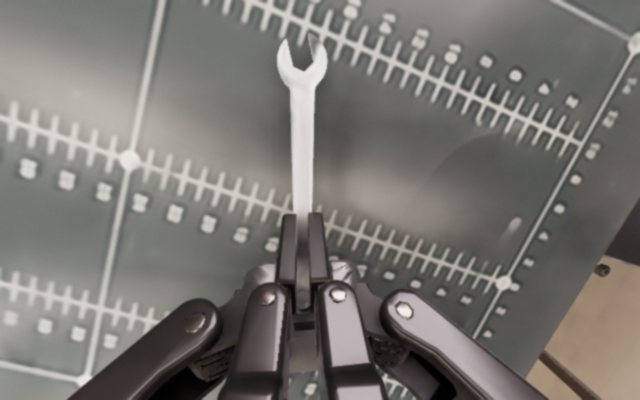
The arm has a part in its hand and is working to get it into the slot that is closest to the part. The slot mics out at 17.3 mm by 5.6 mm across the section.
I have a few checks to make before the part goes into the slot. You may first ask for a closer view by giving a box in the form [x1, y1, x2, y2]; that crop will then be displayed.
[230, 210, 400, 380]
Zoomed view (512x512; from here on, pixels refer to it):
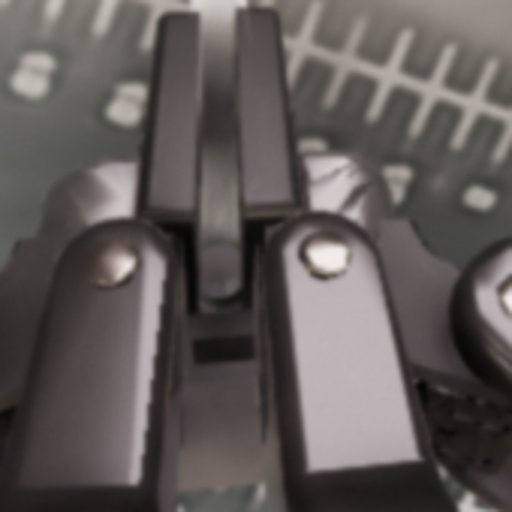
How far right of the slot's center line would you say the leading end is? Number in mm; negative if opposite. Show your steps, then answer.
Leading end at (217, 305), slot at (242, 347)
Gap along the axis ≈ 1.8 mm
Pushed straight in, it lands at (218, 314)
Its miss has a component of 21.8 px left
Scale that way ≈ 5.89 px/mm
Offset = 21.8 / 5.89 = 3.7 mm
So: -3.7
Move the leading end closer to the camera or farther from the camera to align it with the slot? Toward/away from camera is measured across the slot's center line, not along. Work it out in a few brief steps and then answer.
Leading end at (217, 305), slot at (242, 347)
Gap along the axis ≈ 1.8 mm
Pushed straight in, it lands at (218, 314)
Its miss has a component of 35.8 px farther from the camera
Scale that way ≈ 4.24 px/mm
Offset = 35.8 / 4.24 = 8.4 mm
So: Closer
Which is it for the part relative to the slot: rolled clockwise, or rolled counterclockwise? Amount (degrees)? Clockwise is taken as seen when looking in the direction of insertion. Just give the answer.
Counterclockwise, 1 degree
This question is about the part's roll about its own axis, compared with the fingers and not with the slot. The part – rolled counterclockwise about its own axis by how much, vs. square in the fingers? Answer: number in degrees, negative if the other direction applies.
-1
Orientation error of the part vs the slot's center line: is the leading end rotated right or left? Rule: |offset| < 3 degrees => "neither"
Left
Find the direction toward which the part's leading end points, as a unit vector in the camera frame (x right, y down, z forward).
[-0.02, 0.98, 0.20]
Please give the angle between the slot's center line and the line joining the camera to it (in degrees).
49 degrees
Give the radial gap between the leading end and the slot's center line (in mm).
9.2 mm
